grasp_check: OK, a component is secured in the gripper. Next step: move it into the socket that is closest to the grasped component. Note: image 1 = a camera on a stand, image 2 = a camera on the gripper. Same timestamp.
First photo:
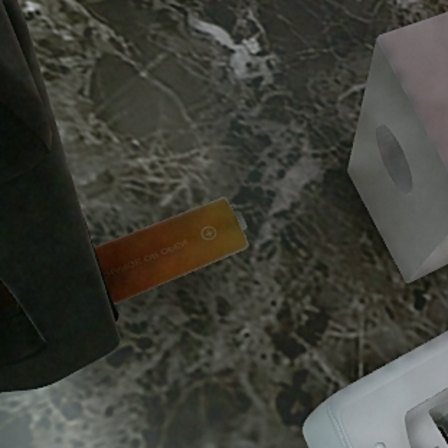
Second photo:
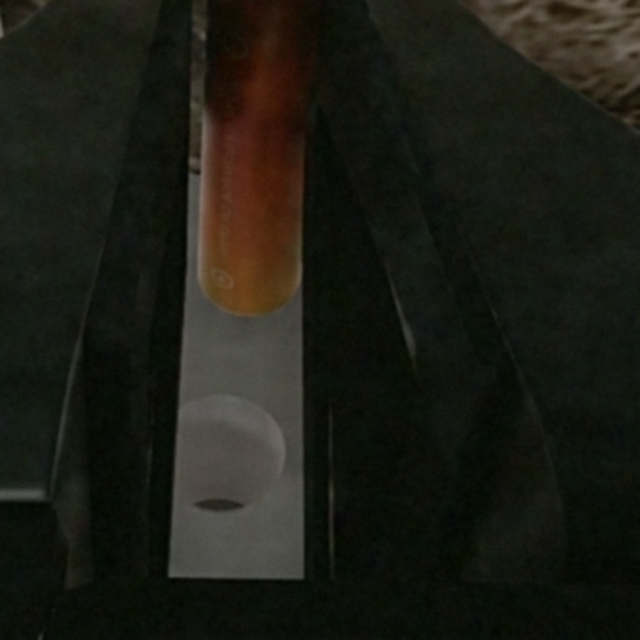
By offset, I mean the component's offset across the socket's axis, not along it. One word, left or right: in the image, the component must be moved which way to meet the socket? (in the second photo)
left

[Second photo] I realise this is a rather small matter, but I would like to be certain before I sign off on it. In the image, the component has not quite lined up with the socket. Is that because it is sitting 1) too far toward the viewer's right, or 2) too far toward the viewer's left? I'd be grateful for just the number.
1

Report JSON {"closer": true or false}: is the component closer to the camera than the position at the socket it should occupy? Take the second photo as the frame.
{"closer": false}

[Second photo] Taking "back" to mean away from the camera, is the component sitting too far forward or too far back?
too far back
